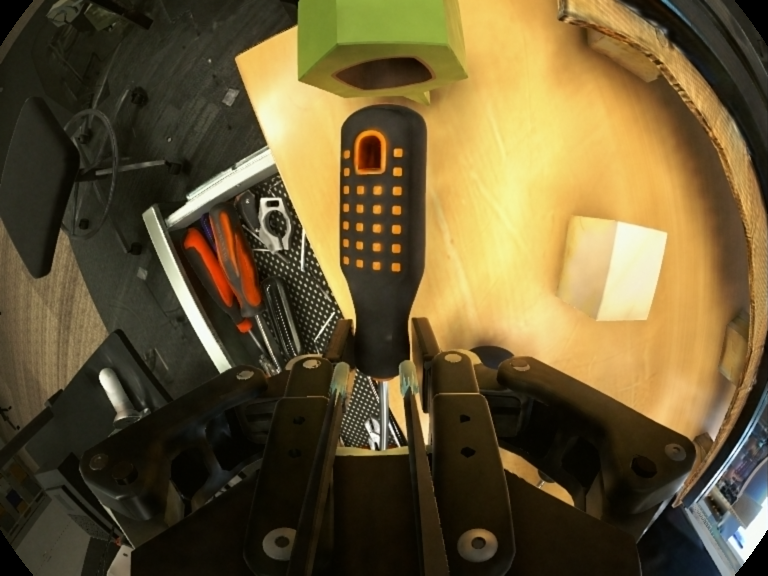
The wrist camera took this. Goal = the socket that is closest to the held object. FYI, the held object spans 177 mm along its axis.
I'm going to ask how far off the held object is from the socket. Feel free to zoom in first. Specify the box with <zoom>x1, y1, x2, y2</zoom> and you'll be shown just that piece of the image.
<zoom>160, 20, 540, 400</zoom>
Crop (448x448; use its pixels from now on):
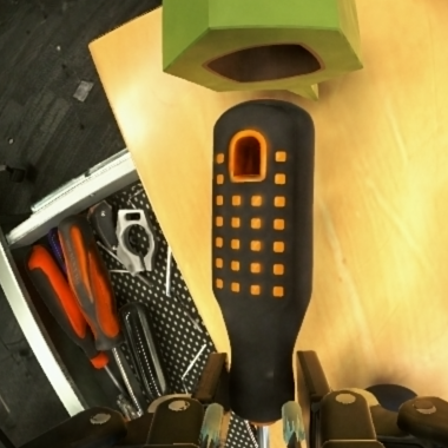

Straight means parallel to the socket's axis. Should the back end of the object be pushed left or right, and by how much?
Right, 4°

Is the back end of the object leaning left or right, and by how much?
Left, 4°

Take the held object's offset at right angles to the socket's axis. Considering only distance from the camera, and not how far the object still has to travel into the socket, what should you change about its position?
Move it farther from the camera

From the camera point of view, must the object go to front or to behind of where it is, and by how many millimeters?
To behind, 2.7 mm
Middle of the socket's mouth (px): (265, 65)
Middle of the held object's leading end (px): (266, 100)
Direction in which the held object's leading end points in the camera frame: [0.01, -0.96, -0.28]
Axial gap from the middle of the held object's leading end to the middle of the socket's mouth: 13.3 mm
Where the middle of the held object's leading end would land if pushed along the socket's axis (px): (264, 62)
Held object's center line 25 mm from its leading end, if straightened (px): (270, 176)
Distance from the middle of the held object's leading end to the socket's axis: 2.7 mm
